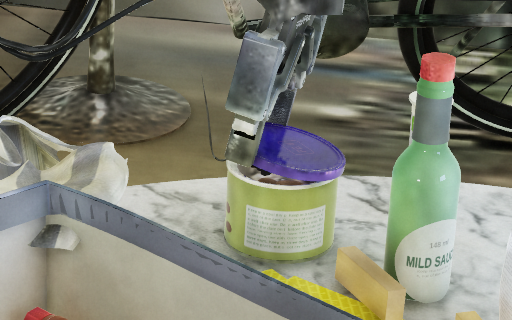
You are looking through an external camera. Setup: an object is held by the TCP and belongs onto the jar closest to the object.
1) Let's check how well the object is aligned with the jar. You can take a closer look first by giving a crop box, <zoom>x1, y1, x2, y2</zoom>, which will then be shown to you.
<zoom>130, 40, 370, 280</zoom>
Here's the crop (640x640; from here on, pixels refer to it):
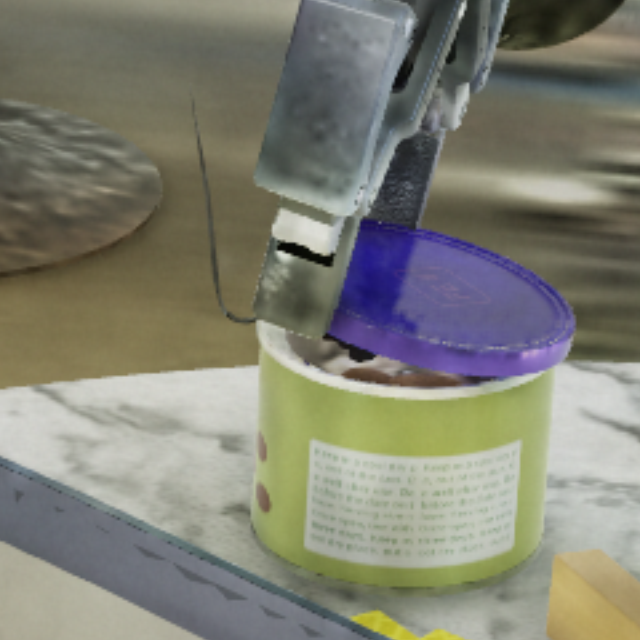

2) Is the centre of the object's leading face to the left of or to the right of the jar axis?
Right

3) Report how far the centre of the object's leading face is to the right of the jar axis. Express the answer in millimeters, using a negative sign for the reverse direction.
2.0

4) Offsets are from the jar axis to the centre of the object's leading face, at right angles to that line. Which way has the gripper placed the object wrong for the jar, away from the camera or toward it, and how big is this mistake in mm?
Toward the camera, 8.5 mm.

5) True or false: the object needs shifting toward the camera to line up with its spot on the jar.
False

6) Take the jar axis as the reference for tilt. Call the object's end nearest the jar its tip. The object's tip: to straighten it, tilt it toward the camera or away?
Away, by 2.3°.

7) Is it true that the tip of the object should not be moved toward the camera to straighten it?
Yes

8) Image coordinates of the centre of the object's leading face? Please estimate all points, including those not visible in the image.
[418, 307]

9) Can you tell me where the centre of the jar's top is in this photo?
[410, 324]

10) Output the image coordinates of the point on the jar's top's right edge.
[564, 333]

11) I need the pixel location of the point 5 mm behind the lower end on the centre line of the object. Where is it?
[423, 291]

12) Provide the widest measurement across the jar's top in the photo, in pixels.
306

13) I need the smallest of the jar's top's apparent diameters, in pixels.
124

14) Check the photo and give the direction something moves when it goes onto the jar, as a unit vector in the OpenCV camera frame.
[-0.05, 0.91, 0.41]

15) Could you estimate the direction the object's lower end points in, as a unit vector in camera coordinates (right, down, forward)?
[-0.25, 0.90, 0.36]

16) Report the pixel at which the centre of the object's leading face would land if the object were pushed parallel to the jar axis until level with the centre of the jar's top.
[416, 337]
